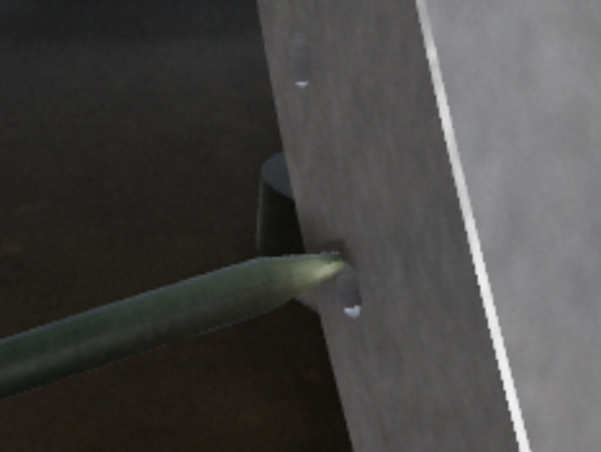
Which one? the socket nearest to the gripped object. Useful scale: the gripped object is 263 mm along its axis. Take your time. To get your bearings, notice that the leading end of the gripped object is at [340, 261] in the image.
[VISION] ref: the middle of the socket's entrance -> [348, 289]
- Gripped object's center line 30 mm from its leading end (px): [78, 344]
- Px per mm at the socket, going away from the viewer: 3.5
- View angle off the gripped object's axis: 74 degrees
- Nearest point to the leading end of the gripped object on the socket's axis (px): [327, 294]
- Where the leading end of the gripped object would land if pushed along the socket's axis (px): [362, 257]
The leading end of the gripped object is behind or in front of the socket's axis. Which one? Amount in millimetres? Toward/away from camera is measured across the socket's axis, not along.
In front, 5 mm
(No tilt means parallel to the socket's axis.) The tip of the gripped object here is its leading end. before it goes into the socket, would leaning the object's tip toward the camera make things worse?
yes
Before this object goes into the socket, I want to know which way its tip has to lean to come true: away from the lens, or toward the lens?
Away from the lens
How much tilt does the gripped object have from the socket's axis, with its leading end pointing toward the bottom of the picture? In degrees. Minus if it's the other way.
-5
